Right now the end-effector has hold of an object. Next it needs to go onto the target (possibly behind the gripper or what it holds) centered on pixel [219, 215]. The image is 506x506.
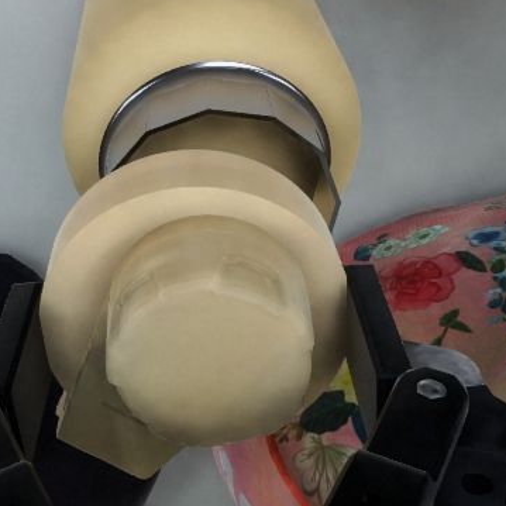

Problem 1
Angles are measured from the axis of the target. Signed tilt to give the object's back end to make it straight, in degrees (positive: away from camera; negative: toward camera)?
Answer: +6°
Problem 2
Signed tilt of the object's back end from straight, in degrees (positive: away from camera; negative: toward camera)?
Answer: -6°
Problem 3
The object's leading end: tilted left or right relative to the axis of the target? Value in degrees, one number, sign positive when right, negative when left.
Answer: 0
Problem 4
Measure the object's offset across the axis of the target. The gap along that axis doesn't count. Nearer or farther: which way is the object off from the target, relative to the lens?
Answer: Farther
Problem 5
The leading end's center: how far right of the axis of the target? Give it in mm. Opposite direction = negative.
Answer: -8.3
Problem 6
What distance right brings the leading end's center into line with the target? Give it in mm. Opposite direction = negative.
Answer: 8.3
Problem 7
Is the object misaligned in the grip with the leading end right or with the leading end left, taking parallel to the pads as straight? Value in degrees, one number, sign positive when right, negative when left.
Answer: -1
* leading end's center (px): (191,279)
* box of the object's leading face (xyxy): [49, 148, 335, 392]
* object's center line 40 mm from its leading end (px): (197,390)
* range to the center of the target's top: 21.5 cm
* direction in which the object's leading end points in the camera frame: [0.04, -0.42, 0.91]
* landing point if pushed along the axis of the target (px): (188,226)
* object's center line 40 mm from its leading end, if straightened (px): (199,406)
